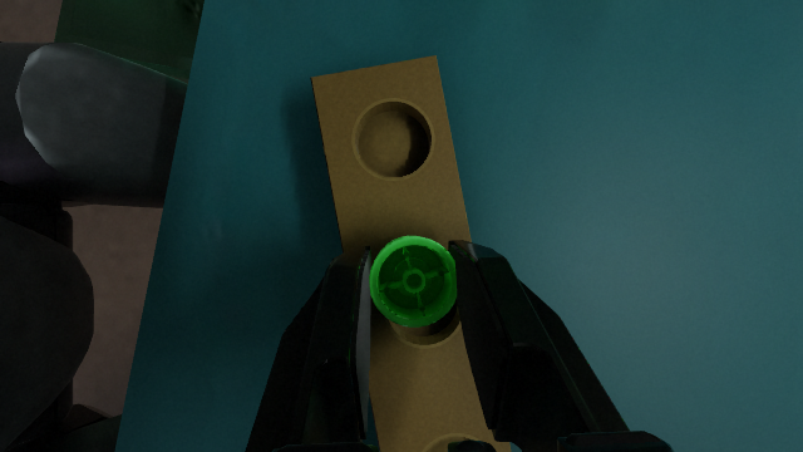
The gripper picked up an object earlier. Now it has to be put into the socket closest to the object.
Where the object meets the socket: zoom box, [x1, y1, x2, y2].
[320, 120, 580, 380]
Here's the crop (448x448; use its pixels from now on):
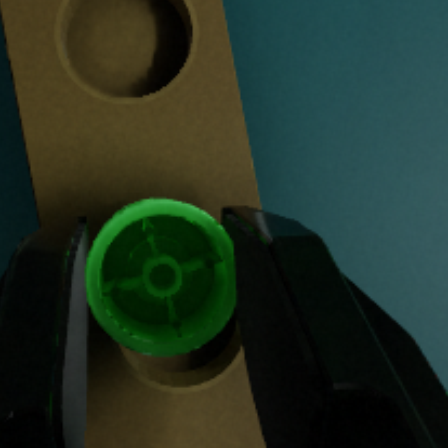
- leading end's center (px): (157, 265)
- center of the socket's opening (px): (180, 320)
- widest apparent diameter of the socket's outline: 133 px
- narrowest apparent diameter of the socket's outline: 131 px
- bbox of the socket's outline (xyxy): [114, 254, 246, 387]
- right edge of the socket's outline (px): (247, 320)
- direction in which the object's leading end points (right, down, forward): [-0.03, 0.01, 1.00]
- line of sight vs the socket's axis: 13.5°
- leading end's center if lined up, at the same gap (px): (183, 326)
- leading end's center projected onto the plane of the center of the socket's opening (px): (156, 262)
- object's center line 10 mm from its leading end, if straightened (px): (160, 272)
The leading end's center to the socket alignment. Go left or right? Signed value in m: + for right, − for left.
+0.005
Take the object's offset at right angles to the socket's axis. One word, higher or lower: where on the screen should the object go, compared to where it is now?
lower
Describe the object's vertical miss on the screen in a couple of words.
Too far up
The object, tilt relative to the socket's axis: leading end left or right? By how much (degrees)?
0.4° left
